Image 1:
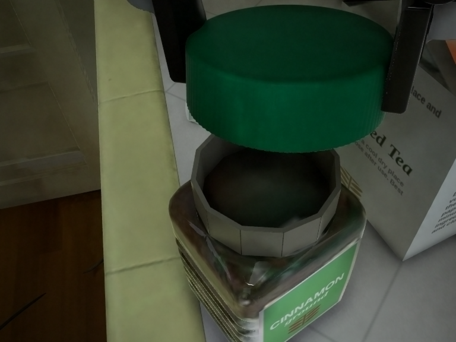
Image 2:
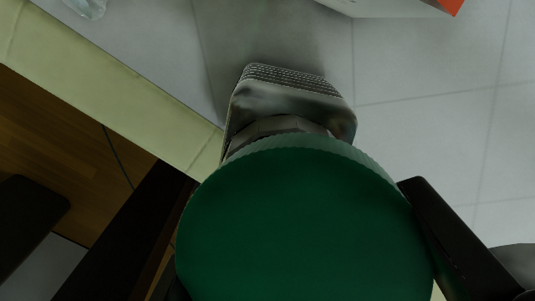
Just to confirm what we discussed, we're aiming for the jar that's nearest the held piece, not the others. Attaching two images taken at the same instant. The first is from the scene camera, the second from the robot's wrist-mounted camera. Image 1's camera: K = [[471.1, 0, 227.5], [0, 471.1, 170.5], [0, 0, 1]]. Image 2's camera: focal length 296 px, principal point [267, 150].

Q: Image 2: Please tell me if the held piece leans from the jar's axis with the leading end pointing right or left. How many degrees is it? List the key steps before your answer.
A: Leading end at [298, 234]
20 mm back along its center line: [295, 271]
If it were straight, that would be at [306, 286]
The difference has a component of 9.5 px left
At about 3.9 px/mm, that's 9.5 / 3.9 = 2.4 mm
Its back end leans asin(2.4 / 20) = 7° that way, so its leading end points right
Answer: 7° right

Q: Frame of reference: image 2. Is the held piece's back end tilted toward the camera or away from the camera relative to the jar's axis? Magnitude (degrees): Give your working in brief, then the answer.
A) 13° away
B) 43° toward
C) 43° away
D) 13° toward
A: If it were straight, the held piece would be seen about 40° from end-on
It's seen about 27° from end-on
Its back end leans 40 - 27 = 13° toward the camera, so its leading end points away from the camera
Answer: D

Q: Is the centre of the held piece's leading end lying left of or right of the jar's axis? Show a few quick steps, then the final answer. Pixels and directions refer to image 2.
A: Leading end at [298, 234], jar at [284, 192]
Gap along the axis ≈ 35.0 mm
Pushed straight on, it lands at [290, 180]
Its miss has a component of 7.6 px right
Scale that way ≈ 2.31 px/mm
Offset = 7.6 / 2.31 = 3.3 mm
Answer: right

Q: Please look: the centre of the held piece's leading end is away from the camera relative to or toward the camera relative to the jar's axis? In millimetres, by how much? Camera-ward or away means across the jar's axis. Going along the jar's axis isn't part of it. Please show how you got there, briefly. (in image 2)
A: Image 2: leading end at [298, 234], jar at [284, 192]
Image 1: leading end at [284, 97], jar at [265, 168]
Let g be the gap along the axis, d the offset away from image 2's camera, and s the offset to the right in image 2
s ≈ 3.3 mm
In image 2 it looks 13.8 mm out along the axis: 0.54 g + 0.84 d - 0.02 s = 13.8
In image 1 it looks 24.2 mm out along the axis: 0.62 g - 0.68 d - 0.4 s = 24.2
Solving: g = 34.8 mm, d = -5.8 mm
Answer: 5.8 mm toward
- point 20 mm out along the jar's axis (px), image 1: [266, 134]
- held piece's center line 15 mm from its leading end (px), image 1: [287, 55]
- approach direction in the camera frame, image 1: [0.05, 0.61, 0.79]
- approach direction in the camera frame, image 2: [0.00, -0.41, 0.91]
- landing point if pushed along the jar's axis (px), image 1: [280, 161]
